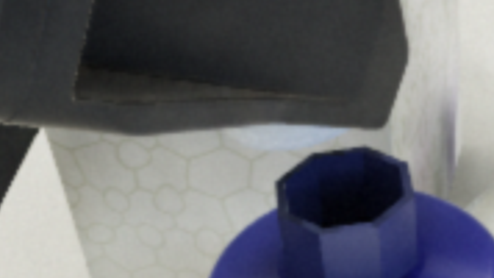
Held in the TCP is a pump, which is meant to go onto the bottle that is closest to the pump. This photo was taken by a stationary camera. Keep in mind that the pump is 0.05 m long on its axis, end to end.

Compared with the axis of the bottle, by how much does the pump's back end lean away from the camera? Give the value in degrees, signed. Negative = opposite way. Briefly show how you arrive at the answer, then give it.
Leading end at (304, 91)
10 mm back along its center line: (287, 39)
If it were straight, that would be at (297, 34)
The difference has a component of 2.1 px nearer to the camera
At about 3.4 px/mm, that's 2.1 / 3.4 = 0.6 mm
Its back end leans asin(0.6 / 10) = 3° that way, so its leading end points further from the camera
Answer: -3
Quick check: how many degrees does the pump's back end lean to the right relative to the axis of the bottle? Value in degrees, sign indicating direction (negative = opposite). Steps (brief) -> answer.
Leading end at (304, 91)
10 mm back along its center line: (287, 39)
If it were straight, that would be at (297, 34)
The difference has a component of 10.3 px to the left
At about 6.71 px/mm, that's 10.3 / 6.71 = 1.5 mm
Its back end leans asin(1.5 / 10) = 9° that way, so its leading end points to the right
Answer: -9
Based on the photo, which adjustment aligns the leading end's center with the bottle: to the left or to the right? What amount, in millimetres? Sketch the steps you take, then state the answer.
Leading end at (304, 91), bottle at (342, 188)
Gap along the axis ≈ 9.3 mm
Pushed straight on, it lands at (309, 141)
Its miss has a component of 27.7 px to the left
Scale that way ≈ 6.41 px/mm
Offset = 27.7 / 6.41 = 4.3 mm
Answer: 4.3 mm right
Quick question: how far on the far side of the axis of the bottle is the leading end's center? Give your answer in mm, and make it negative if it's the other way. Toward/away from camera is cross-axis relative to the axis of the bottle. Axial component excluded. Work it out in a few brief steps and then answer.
Leading end at (304, 91), bottle at (342, 188)
Gap along the axis ≈ 9.3 mm
Pushed straight on, it lands at (309, 141)
Its miss has a component of 51.2 px further from the camera
Scale that way ≈ 3.75 px/mm
Offset = 51.2 / 3.75 = 13.7 mm
Answer: +13.7
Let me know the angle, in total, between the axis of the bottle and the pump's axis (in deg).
10
